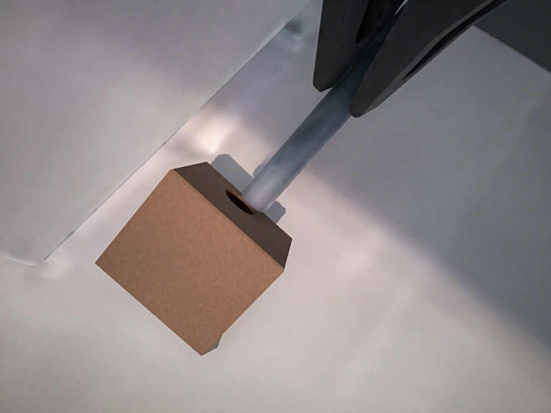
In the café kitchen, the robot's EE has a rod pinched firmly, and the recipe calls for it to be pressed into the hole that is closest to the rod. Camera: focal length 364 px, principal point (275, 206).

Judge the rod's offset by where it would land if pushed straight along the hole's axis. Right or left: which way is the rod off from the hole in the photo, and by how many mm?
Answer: Right, 3.2 mm
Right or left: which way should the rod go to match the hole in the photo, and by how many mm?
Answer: Left, 3.2 mm
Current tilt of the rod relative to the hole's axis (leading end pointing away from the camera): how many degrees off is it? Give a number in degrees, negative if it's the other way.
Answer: +1
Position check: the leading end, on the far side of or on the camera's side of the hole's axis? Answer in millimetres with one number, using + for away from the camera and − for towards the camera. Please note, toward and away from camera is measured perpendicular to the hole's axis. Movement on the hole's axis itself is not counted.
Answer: +4.6
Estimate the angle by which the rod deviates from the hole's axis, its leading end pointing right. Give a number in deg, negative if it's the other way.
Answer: 0
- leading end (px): (252, 203)
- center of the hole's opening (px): (240, 201)
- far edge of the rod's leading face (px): (254, 199)
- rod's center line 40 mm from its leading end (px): (336, 108)
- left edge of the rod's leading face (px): (240, 192)
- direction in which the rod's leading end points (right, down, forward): [-0.65, 0.72, 0.24]
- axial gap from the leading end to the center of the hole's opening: 1.2 mm
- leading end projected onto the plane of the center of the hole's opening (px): (250, 205)
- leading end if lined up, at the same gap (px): (242, 199)
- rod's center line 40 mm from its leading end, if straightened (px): (336, 109)
